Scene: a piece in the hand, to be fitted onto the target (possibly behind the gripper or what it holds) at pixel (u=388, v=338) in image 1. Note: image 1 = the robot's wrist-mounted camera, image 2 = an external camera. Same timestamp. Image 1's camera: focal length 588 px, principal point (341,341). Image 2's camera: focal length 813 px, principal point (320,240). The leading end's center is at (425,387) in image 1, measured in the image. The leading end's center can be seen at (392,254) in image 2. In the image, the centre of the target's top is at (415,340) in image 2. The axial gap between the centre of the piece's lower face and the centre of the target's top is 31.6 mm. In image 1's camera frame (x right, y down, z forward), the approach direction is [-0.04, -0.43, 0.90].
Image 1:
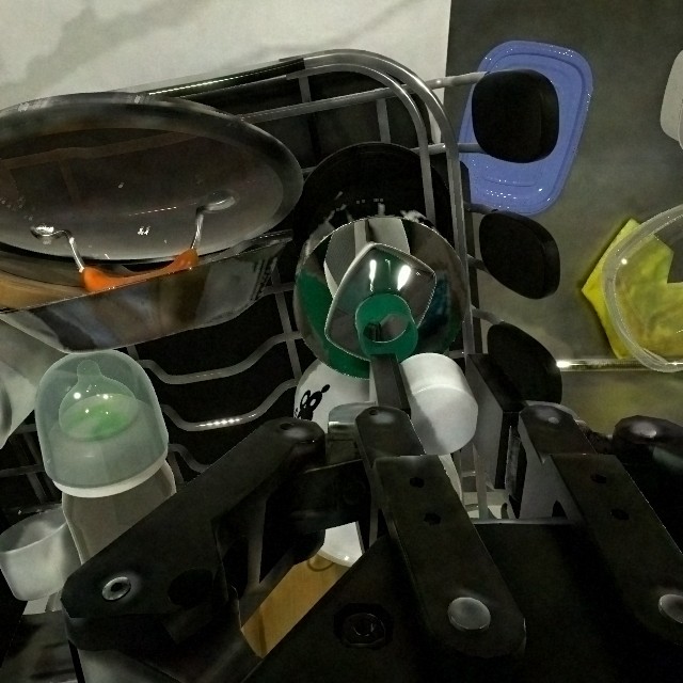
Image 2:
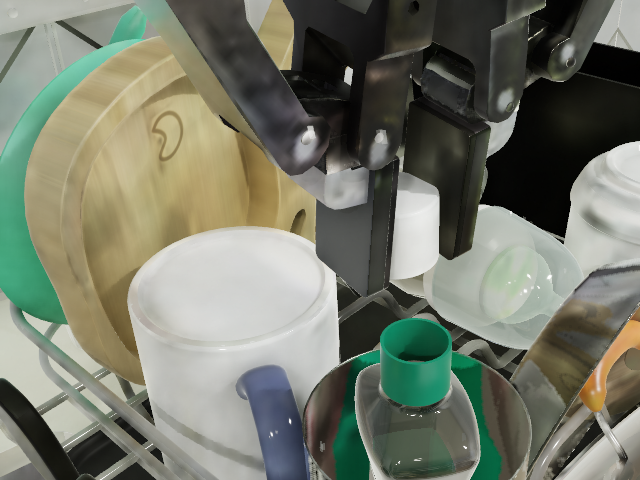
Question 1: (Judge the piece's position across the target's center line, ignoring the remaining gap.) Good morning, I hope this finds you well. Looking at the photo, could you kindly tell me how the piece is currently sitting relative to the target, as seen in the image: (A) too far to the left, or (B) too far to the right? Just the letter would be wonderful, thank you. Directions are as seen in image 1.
B
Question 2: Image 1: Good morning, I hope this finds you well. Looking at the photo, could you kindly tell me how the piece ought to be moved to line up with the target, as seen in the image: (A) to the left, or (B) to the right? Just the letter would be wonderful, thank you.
A
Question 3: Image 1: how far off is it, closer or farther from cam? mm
farther, 3.5 mm
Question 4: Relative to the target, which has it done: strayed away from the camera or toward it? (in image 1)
away
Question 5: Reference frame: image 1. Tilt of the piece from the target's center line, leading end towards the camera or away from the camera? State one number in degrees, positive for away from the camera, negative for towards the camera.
-1.0
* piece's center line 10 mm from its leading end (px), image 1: (432,406)
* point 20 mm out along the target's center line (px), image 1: (396,365)
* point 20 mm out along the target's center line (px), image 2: (417,282)
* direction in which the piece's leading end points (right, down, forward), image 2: [0.06, 0.84, 0.53]
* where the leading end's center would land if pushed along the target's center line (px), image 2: (392,348)
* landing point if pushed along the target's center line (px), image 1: (409,341)
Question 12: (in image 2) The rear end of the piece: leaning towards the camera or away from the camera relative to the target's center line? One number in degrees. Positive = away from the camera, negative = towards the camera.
0.5
